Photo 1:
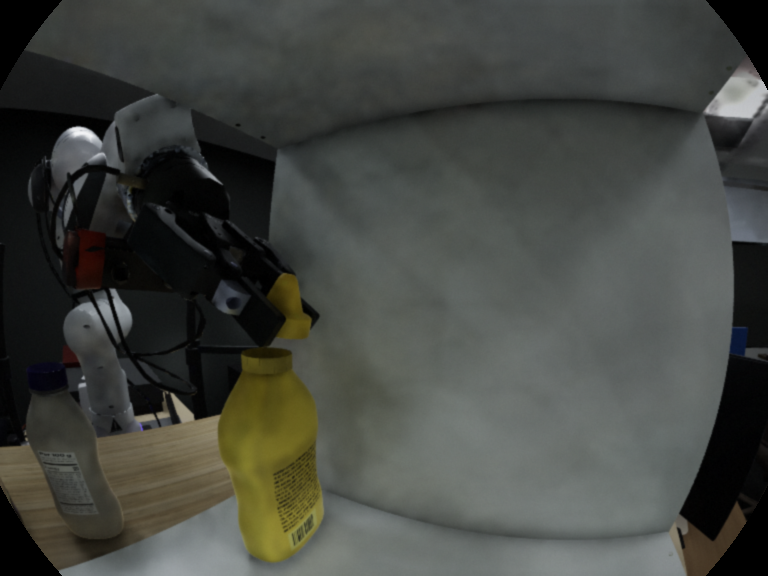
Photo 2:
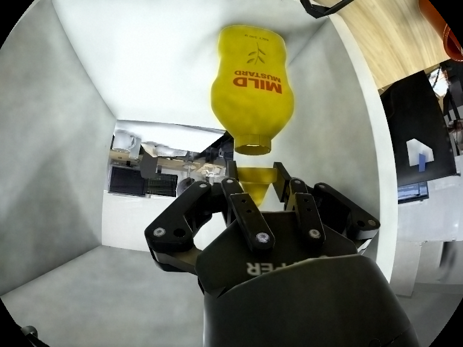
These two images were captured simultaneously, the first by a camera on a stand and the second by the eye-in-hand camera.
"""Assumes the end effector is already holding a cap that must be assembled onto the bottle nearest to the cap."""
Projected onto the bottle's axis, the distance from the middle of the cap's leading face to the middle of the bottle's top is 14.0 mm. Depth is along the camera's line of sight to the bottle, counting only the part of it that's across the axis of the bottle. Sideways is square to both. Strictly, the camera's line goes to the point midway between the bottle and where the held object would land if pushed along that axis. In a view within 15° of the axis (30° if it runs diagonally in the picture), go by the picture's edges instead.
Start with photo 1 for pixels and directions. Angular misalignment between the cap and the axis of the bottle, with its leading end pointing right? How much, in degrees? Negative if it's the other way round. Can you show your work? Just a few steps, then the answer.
Leading end at (278, 330)
30 mm back along its center line: (287, 282)
If it were straight, that would be at (279, 281)
The difference has a component of 8.3 px right
At about 1.61 px/mm, that's 8.3 / 1.61 = 5.2 mm
Its back end leans asin(5.2 / 30) = 10° that way, so its leading end points left
Answer: -10

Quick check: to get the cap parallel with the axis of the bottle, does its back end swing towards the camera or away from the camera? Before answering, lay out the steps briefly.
If it were straight, the cap would be seen about 82° from end-on
It's seen about 77° from end-on
Its back end leans 82 - 77 = 5° towards the camera, so its leading end points away from the camera
Answer: away
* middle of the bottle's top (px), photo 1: (266, 352)
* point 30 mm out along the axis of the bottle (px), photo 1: (265, 304)
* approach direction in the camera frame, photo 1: [-0.02, 1.00, 0.00]
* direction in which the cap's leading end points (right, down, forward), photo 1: [-0.21, 0.98, 0.01]
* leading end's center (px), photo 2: (255, 168)
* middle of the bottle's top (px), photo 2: (252, 150)
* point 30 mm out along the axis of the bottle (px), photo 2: (251, 184)
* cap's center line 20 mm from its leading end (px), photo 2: (255, 190)
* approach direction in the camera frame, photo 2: [0.05, -0.98, 0.18]
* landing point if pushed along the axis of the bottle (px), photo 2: (256, 153)
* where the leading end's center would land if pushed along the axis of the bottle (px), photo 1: (279, 352)

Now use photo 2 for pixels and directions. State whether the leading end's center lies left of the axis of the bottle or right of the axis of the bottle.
right

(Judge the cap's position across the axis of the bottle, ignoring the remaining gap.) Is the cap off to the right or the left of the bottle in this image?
The right
